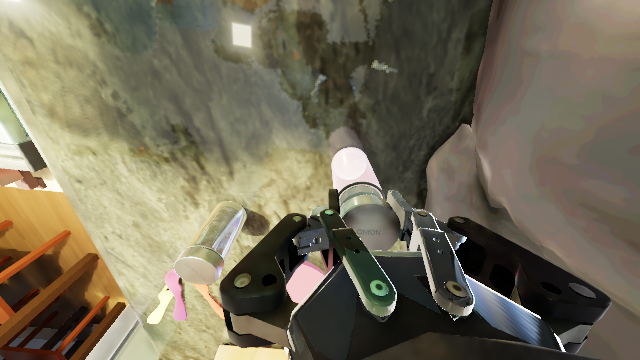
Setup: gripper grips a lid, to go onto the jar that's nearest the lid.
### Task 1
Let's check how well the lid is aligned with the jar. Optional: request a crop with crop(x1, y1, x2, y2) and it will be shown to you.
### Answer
crop(300, 160, 420, 280)
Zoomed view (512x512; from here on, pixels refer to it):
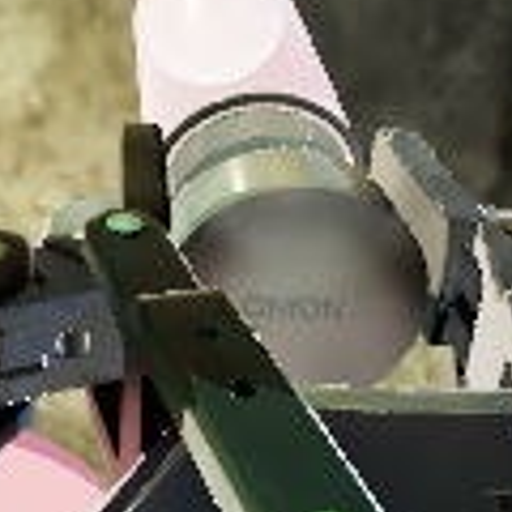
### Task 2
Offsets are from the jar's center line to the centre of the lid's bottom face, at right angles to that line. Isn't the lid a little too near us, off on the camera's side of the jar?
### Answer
Yes
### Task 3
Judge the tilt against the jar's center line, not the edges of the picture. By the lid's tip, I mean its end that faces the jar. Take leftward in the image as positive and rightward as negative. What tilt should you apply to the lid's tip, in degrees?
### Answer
-3°
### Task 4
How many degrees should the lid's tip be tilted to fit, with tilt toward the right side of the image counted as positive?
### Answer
3°
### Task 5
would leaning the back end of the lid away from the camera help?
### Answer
yes
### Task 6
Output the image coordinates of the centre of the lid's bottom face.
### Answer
x=277, y=262
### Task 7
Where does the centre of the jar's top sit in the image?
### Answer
x=264, y=216
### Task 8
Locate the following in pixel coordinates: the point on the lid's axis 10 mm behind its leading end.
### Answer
x=289, y=296
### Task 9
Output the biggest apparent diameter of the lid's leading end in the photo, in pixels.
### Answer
257 px
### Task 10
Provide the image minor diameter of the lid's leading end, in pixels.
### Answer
218 px
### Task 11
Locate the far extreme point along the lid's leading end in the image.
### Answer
x=304, y=363
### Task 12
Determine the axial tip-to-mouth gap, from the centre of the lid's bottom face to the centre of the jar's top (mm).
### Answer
18.6 mm
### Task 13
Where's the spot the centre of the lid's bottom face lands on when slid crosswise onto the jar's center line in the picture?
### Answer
x=282, y=284
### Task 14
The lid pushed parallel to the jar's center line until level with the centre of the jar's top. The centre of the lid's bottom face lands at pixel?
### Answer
x=259, y=196
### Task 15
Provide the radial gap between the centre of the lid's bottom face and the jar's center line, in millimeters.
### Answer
5.2 mm
